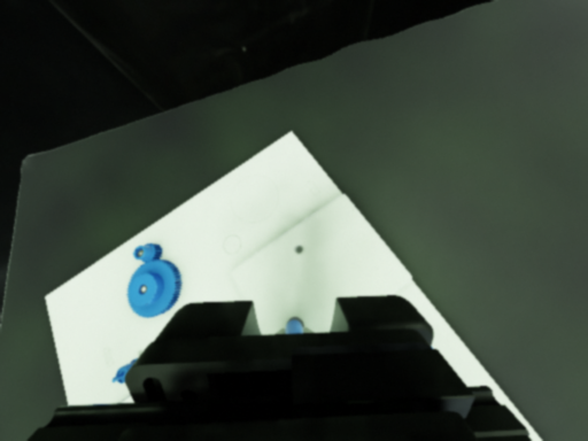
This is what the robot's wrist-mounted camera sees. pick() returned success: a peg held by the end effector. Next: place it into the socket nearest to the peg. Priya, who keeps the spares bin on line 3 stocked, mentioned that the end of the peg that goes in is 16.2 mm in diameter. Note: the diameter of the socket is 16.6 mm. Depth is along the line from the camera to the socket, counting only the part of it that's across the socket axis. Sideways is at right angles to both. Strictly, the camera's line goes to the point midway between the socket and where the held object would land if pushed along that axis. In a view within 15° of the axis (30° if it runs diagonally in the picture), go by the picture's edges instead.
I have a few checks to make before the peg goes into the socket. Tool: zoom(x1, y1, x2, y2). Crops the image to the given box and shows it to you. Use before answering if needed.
zoom(240, 260, 360, 380)
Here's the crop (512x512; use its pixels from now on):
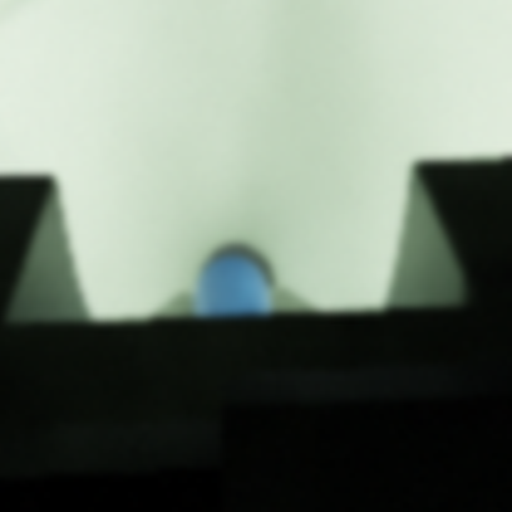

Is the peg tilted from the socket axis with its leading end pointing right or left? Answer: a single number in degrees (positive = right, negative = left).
-7

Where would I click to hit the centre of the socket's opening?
(237, 283)

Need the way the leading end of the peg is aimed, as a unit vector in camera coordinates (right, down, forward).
[-0.01, 0.22, 0.98]

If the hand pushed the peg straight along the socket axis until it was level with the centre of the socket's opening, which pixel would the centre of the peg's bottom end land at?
(234, 285)

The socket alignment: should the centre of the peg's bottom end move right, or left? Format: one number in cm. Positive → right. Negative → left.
0.05

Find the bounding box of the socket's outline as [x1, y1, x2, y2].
[200, 242, 274, 325]

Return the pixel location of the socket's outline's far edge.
(223, 322)

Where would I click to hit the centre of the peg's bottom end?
(231, 293)

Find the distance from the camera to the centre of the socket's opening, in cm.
19.8 cm

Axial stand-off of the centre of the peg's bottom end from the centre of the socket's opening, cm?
Unclear at this size: roughly 0.00 to 1.30 cm. A closer look would settle it.
